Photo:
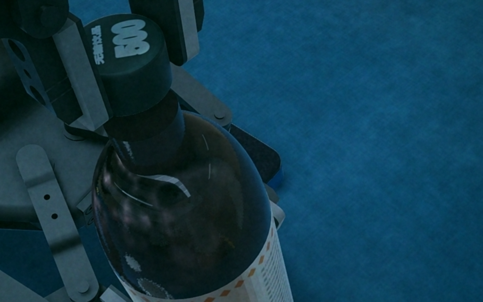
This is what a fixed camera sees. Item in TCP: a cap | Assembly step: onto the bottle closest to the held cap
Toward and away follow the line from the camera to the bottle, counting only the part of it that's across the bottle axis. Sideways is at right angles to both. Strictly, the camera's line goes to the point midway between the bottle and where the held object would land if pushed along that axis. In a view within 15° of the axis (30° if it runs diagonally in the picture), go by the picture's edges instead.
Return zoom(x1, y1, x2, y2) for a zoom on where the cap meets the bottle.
zoom(60, 20, 220, 180)
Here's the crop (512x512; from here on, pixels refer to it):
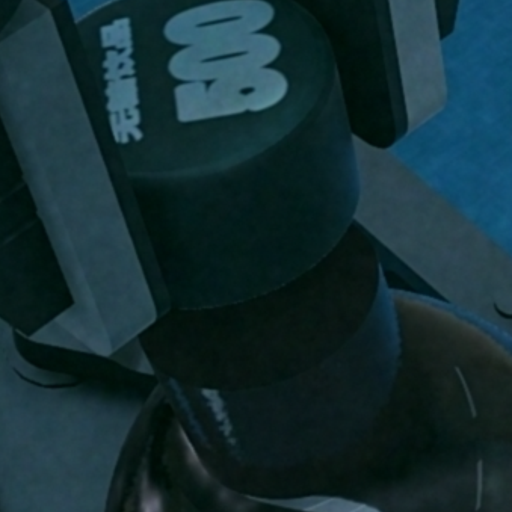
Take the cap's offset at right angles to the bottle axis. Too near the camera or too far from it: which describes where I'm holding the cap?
Too far from it.
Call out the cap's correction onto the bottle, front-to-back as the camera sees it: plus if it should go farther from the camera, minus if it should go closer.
-5.2 mm
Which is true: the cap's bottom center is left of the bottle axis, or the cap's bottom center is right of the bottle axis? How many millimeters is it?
0.4 mm left
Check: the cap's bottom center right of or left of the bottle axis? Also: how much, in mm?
0.4 mm left
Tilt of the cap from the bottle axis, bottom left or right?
left
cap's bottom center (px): [213, 200]
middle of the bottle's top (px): [257, 293]
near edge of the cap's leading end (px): [254, 298]
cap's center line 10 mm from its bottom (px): [190, 121]
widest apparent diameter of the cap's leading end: 299 px
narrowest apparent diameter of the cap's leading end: 200 px
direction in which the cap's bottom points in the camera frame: [0.08, 0.64, 0.77]
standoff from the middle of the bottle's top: 8.3 mm
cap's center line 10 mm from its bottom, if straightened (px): [181, 122]
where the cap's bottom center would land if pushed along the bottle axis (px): [239, 261]
